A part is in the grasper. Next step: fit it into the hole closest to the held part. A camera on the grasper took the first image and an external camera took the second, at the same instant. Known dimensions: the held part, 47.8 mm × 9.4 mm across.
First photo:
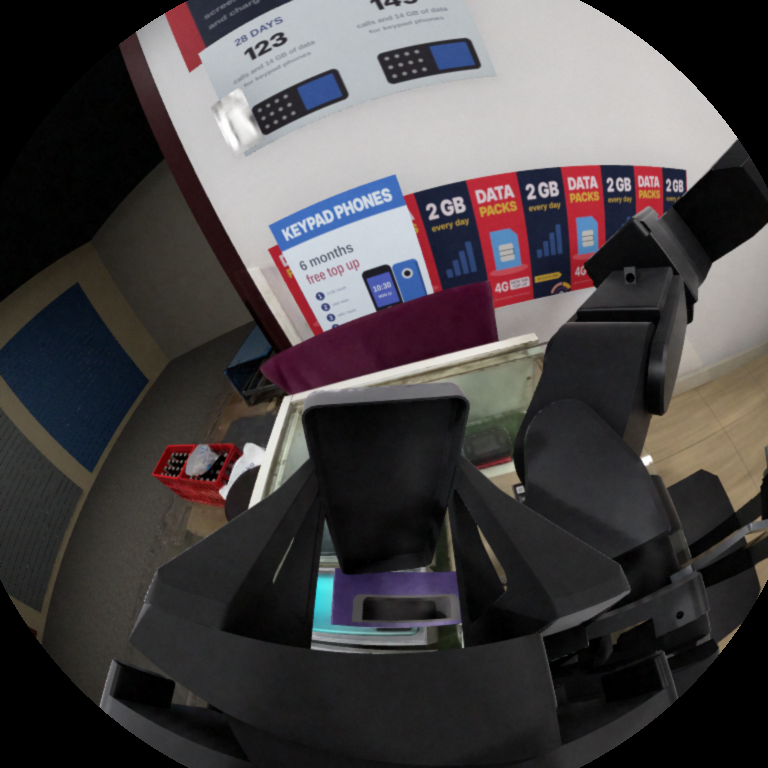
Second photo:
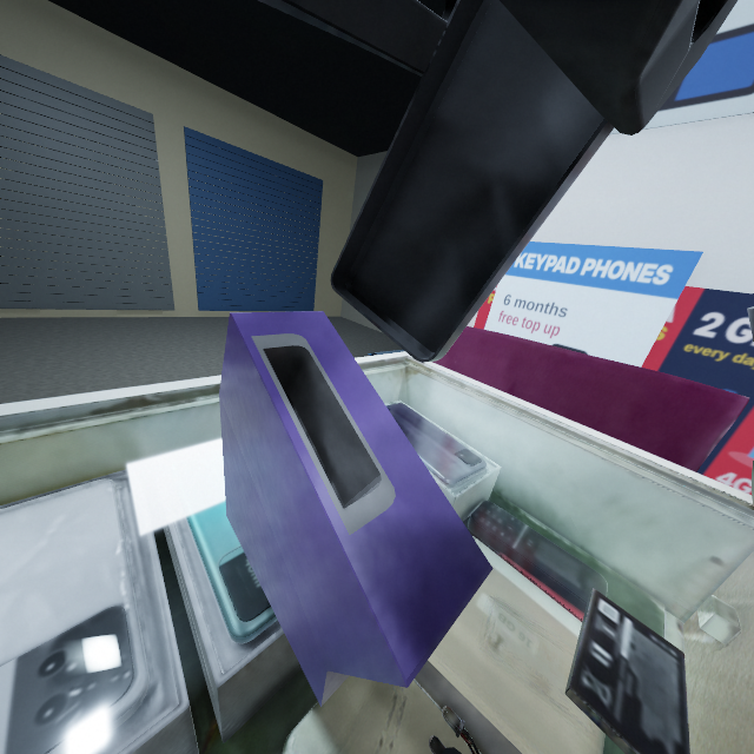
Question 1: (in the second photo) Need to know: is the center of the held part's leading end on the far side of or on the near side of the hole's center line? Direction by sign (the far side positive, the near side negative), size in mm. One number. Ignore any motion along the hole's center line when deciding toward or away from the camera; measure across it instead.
29.6

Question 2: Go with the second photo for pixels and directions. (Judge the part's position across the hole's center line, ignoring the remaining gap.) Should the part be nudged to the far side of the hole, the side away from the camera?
No

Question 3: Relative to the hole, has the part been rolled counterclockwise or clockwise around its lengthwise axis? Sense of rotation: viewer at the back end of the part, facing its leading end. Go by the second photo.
counterclockwise

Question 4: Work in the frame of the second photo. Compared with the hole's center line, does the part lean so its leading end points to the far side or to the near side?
near side

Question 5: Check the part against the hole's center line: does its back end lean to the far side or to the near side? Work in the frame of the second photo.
far side

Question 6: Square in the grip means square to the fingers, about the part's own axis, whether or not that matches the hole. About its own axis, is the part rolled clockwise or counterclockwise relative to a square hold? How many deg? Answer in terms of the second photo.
counterclockwise, 6 deg
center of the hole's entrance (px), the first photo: (408,609)
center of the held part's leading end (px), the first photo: (386,564)
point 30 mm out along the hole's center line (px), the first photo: (422,605)
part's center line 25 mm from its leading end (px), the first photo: (386,544)
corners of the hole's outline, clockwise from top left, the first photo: (363,596), (450,596), (451,617), (362,619)
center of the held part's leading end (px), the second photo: (379,323)
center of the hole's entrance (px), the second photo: (320,411)
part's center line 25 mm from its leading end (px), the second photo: (421,252)
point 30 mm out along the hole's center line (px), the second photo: (362,340)
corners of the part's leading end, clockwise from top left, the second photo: (329,286), (345,290), (434,364), (422,366)
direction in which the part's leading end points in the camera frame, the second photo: [-0.49, 0.76, 0.42]
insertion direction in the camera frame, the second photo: [-0.44, 0.62, 0.65]
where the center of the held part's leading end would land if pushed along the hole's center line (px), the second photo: (357,359)
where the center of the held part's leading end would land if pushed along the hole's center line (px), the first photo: (380,570)
